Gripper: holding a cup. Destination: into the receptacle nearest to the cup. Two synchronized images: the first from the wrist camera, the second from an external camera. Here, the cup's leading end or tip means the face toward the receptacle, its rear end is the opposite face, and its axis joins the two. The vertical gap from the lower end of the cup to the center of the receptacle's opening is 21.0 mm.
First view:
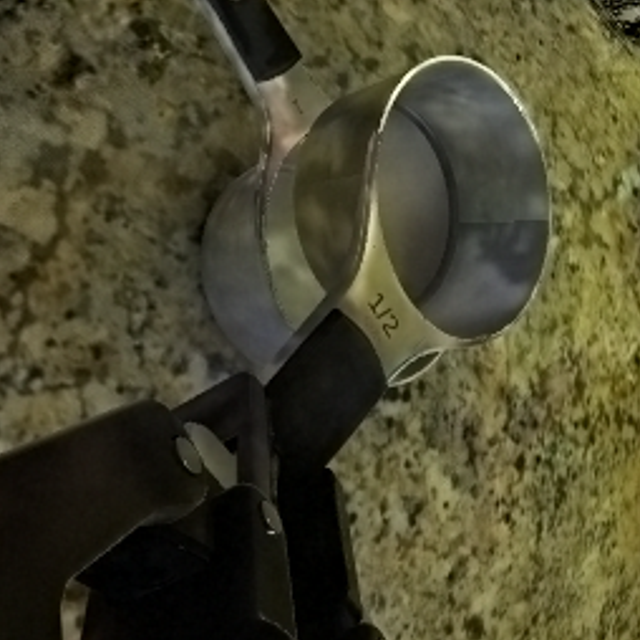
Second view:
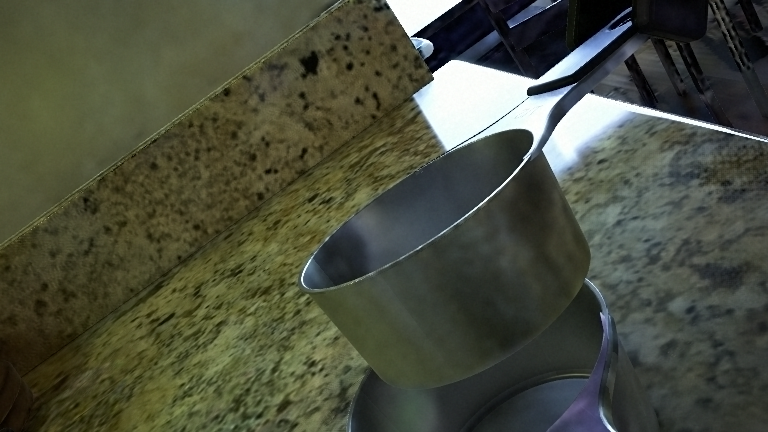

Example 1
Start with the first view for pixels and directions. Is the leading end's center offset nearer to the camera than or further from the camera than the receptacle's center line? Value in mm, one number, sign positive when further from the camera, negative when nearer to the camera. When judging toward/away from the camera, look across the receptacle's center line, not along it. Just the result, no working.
-14
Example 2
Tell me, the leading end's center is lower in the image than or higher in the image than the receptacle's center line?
Higher
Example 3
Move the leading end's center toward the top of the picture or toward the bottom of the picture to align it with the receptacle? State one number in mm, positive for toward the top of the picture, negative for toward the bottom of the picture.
-12
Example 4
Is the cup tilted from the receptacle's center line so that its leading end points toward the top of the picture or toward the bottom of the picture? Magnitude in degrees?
8 degrees up
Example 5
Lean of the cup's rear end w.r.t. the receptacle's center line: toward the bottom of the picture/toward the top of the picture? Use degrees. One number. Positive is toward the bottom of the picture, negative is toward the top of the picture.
8
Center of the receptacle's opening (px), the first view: [376, 249]
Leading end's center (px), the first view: [379, 206]
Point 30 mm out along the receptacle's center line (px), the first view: [445, 233]
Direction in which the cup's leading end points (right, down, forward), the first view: [-0.47, -0.11, 0.88]
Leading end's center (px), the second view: [482, 310]
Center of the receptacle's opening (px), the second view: [468, 365]
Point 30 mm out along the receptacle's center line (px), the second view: [414, 291]
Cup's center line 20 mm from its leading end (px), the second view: [443, 250]
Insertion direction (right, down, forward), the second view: [0.54, 0.76, 0.36]
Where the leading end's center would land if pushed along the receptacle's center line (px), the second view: [520, 364]
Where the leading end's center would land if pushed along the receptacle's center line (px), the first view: [333, 220]
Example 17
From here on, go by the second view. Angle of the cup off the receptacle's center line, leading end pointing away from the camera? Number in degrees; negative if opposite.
-8
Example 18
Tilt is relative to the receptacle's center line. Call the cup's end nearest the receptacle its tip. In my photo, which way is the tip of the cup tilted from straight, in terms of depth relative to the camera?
Toward the camera
